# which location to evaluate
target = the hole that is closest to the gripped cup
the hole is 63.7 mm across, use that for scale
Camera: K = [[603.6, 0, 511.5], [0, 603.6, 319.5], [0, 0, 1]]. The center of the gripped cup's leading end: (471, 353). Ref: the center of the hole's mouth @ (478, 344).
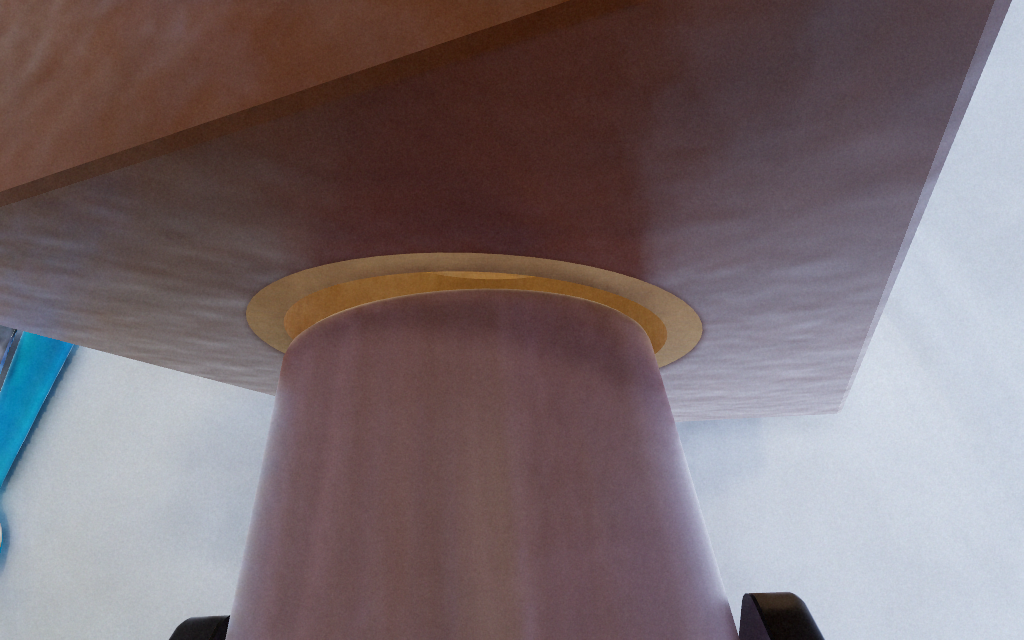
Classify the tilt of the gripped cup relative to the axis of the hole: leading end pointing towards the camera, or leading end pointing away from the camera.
Away
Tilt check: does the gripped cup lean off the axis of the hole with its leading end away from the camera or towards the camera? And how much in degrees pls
Away, 2°
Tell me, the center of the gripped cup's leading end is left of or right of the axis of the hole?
Left
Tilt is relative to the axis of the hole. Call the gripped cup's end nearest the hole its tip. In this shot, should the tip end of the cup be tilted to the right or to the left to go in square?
It should be tilted to the right.
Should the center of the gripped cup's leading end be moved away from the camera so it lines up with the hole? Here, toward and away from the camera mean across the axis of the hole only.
Yes
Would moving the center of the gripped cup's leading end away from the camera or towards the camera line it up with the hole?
Away
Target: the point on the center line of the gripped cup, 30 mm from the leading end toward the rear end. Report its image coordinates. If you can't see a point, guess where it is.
(480, 551)
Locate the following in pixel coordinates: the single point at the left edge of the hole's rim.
(290, 338)
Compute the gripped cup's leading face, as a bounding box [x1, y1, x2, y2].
[287, 282, 646, 395]
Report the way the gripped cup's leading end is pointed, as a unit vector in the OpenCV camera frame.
[-0.07, -0.93, 0.35]
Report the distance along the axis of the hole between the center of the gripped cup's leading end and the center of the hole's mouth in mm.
3.2 mm
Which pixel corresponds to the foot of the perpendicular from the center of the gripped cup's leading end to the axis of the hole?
(477, 362)
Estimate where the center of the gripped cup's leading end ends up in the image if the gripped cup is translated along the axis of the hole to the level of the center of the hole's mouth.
(472, 334)
